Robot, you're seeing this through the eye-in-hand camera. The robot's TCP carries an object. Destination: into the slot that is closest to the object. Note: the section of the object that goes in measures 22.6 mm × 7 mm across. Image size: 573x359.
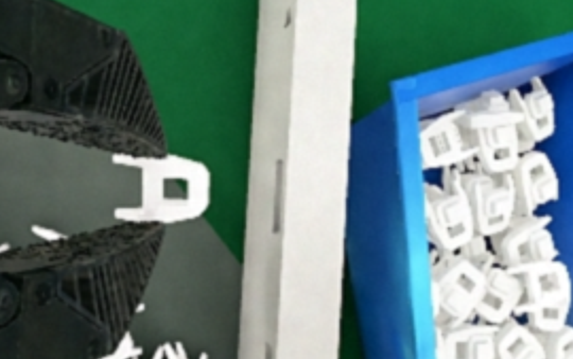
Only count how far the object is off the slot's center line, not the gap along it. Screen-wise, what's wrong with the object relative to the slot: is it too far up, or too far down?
It's too far up on the screen.
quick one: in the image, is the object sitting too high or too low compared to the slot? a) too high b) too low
a
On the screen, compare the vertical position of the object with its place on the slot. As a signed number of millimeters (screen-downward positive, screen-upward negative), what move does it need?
+1.6 mm
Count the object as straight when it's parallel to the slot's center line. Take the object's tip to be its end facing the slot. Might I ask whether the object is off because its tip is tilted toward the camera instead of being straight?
Yes
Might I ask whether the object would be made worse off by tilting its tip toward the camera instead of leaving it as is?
Yes
